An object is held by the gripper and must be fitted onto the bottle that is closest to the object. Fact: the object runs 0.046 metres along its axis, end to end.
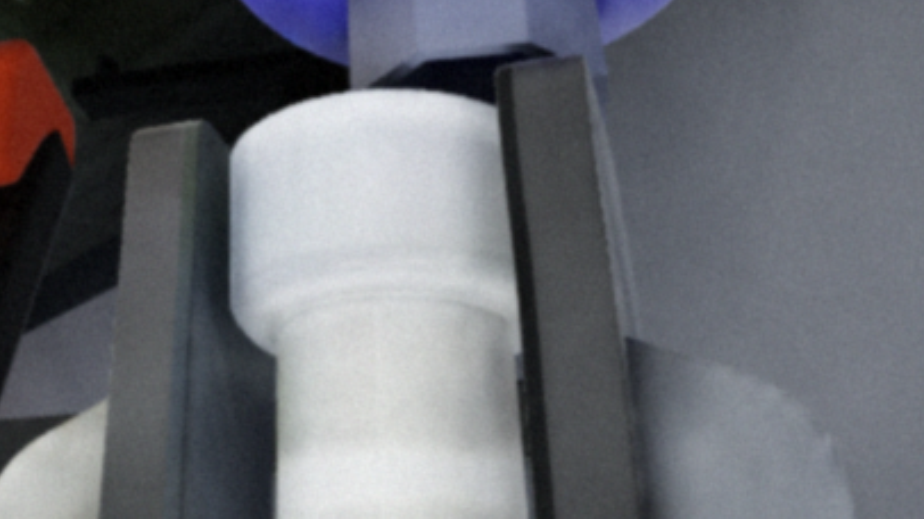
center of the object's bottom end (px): [386, 165]
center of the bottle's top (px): [479, 114]
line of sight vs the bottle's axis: 59°
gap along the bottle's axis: 2.3 mm
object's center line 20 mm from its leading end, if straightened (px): [396, 379]
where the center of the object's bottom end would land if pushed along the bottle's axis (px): [385, 143]
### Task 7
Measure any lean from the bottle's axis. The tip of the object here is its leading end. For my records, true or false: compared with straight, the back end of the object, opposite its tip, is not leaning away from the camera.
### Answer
False
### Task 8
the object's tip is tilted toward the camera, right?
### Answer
yes
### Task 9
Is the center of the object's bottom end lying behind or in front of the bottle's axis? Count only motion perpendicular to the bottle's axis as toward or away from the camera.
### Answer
behind
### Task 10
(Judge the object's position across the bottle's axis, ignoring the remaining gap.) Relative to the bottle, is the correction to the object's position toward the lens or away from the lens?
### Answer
Toward the lens
